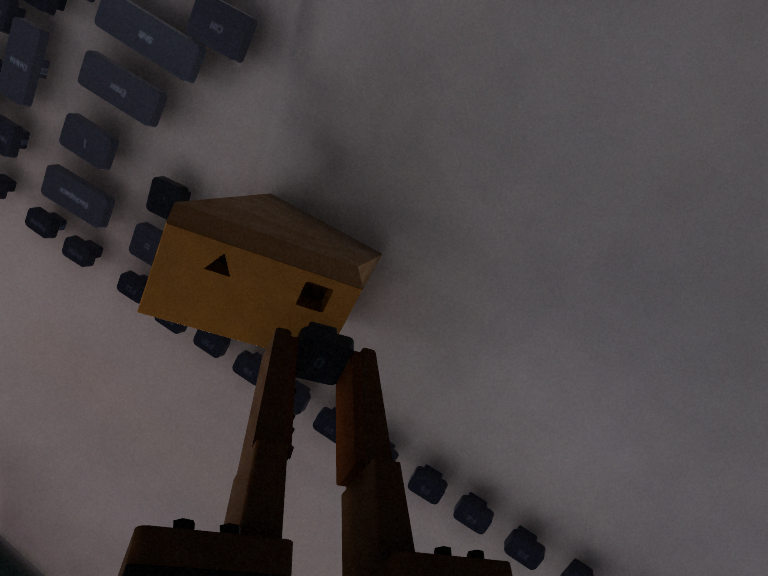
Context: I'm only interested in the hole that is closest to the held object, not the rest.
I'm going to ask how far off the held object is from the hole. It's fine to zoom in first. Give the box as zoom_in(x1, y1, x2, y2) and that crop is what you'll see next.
zoom_in(240, 270, 360, 390)
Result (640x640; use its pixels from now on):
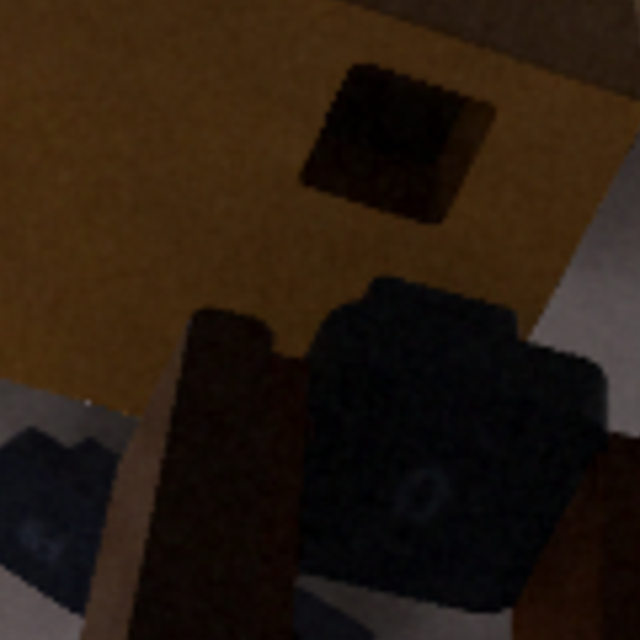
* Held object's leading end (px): [419, 348]
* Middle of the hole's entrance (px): [398, 145]
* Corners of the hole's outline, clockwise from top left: [354, 58], [501, 107], [439, 229], [295, 183]
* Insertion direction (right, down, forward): [-0.15, -0.52, 0.84]
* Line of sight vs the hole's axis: 32 deg
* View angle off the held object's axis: 40 deg
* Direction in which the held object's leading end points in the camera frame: [-0.14, -0.58, 0.80]
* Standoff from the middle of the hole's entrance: 20.3 mm
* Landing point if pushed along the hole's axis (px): [403, 152]

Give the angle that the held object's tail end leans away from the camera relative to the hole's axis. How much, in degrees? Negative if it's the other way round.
4

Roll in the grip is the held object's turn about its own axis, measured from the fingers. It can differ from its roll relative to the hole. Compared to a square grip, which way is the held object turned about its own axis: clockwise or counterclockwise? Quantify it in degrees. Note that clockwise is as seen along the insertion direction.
Clockwise, 2 deg

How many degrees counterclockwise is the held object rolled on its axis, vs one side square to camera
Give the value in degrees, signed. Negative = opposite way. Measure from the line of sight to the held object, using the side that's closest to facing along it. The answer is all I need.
-25
